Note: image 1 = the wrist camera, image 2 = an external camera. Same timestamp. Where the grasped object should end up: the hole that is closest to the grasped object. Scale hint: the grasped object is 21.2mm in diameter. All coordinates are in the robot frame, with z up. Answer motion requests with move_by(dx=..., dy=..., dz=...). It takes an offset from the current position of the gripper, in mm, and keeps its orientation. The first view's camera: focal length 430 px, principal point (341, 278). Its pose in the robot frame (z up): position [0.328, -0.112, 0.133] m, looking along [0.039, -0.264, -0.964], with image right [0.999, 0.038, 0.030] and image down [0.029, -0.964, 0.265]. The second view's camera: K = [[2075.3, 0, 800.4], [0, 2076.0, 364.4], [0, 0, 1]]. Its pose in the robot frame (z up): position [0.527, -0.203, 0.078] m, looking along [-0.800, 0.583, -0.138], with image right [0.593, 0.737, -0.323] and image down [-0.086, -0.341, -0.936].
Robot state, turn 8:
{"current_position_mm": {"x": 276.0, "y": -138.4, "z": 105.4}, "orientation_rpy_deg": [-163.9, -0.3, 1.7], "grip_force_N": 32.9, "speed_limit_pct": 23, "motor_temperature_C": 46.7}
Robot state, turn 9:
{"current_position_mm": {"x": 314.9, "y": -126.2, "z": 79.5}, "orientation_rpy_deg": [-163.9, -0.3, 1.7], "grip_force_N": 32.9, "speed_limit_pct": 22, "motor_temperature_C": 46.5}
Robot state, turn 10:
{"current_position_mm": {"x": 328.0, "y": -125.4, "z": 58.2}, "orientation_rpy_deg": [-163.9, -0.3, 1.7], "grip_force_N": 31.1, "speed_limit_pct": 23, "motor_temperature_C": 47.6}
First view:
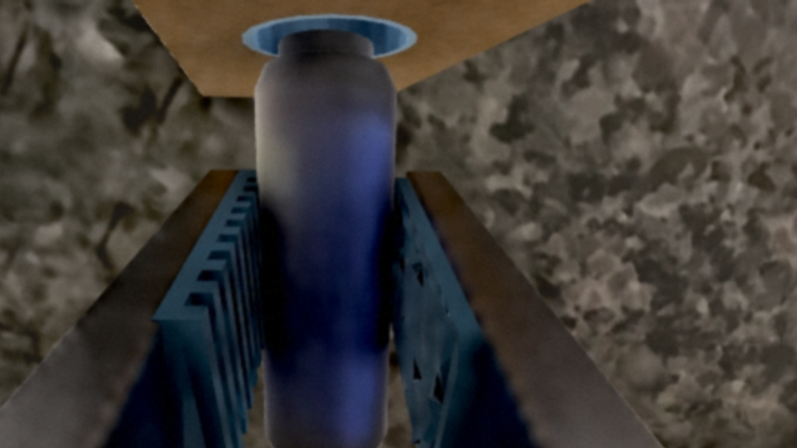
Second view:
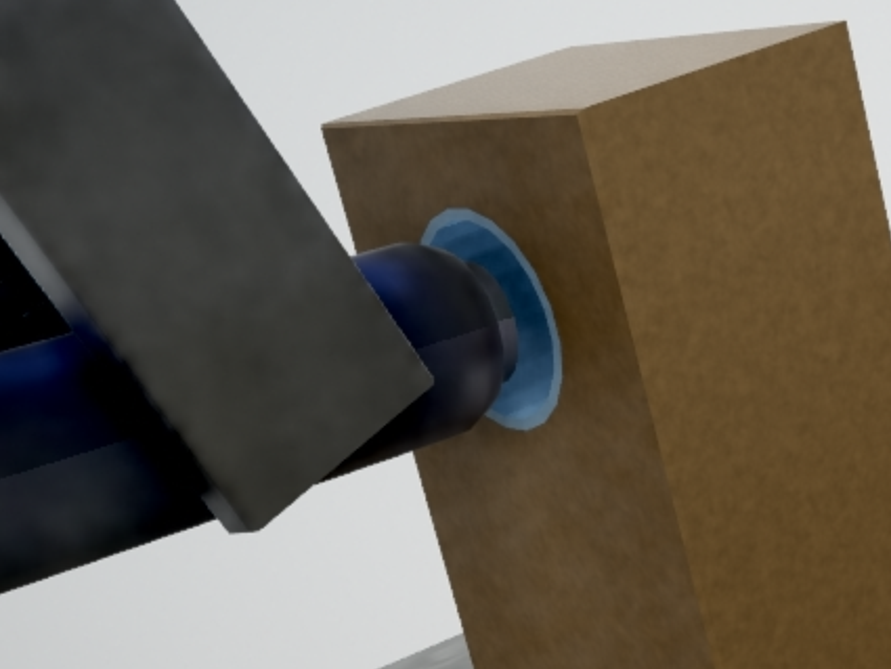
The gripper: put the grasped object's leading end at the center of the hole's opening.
move_by(dx=0.5, dy=0.6, dz=0.1)
